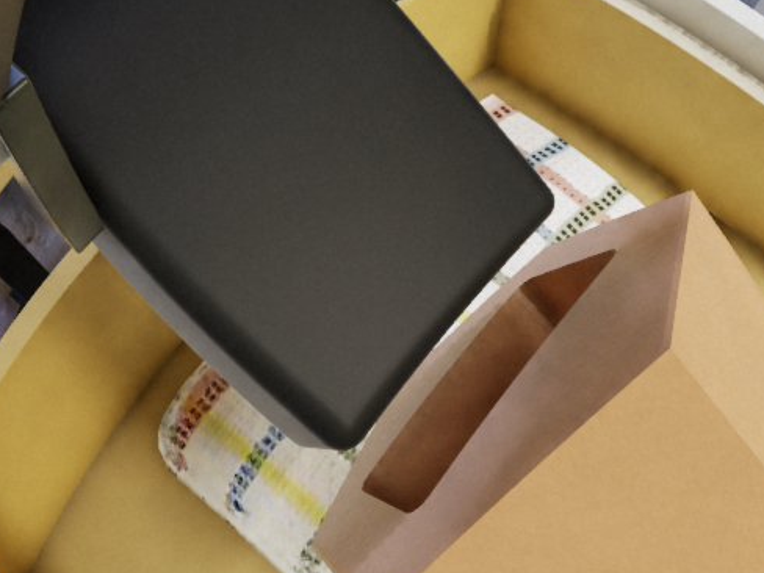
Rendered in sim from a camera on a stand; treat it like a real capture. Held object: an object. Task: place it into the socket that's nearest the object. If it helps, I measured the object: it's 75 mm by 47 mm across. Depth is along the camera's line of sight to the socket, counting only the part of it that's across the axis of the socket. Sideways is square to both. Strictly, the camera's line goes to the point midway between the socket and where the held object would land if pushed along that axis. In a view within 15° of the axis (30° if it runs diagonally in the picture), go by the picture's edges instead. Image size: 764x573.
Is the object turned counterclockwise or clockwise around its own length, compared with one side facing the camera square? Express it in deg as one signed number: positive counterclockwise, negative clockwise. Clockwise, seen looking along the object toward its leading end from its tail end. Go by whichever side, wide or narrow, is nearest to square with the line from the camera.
21
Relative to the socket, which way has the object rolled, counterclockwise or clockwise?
Counterclockwise
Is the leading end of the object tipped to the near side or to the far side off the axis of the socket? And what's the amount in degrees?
Far side, 1°
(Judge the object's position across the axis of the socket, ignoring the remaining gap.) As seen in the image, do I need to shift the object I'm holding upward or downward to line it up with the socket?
upward
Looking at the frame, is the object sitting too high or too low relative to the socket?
Too low
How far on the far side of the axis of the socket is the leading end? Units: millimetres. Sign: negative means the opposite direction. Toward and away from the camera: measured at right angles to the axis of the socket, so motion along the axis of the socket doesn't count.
2
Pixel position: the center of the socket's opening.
(478, 370)
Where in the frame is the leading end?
(426, 329)
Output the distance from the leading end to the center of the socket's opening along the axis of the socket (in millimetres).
16 mm
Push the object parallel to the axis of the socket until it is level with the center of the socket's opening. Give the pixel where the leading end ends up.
(472, 374)
